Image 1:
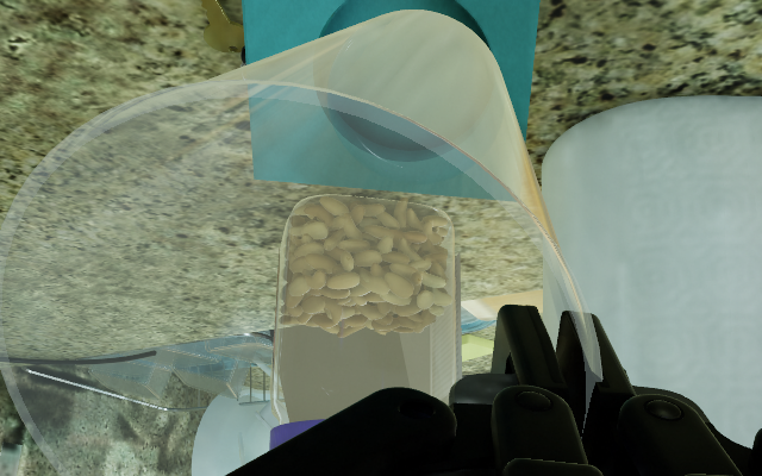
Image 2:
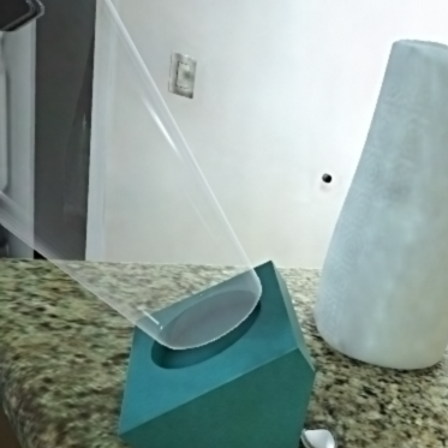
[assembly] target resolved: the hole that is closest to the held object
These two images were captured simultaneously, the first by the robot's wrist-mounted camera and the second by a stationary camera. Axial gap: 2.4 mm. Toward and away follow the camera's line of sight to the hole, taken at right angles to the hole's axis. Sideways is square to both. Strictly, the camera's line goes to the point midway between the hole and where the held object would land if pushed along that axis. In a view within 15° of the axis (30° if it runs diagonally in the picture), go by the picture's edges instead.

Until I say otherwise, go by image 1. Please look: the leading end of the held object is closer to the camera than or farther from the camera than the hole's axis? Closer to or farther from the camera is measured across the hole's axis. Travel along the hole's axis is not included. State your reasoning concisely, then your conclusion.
Image 1: leading end at [416, 96], hole at [401, 76]
Image 2: leading end at [214, 313], hole at [206, 326]
Let g be the gap along the axis, d the offset away from image 1's camera, and s the offset to the right in image 1
s ≈ 8.3 mm
In image 1 it looks 3.8 mm out along the axis: 0.33 g + 0.94 d - 0.04 s = 3.8
In image 2 it looks 4.0 mm out along the axis: 0.89 g - 0.3 d + 0.35 s = 4.0
Solving: g = 2.4 mm, d = 3.5 mm
=> Farther
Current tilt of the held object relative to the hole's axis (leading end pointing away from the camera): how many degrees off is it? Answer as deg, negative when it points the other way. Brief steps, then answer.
If it were straight, the held object would be seen about 20° from end-on
It's seen about 18° from end-on
Its tail end leans 20 - 18 = 2° closer to the camera, so its leading end points farther from the camera
=> 2
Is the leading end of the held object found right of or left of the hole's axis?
Right
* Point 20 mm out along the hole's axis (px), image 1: [393, 93]
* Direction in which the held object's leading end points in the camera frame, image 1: [0.17, -0.44, 0.88]
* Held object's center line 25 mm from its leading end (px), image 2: [188, 282]
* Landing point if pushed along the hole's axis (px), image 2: [216, 316]
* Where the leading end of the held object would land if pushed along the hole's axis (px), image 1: [417, 94]
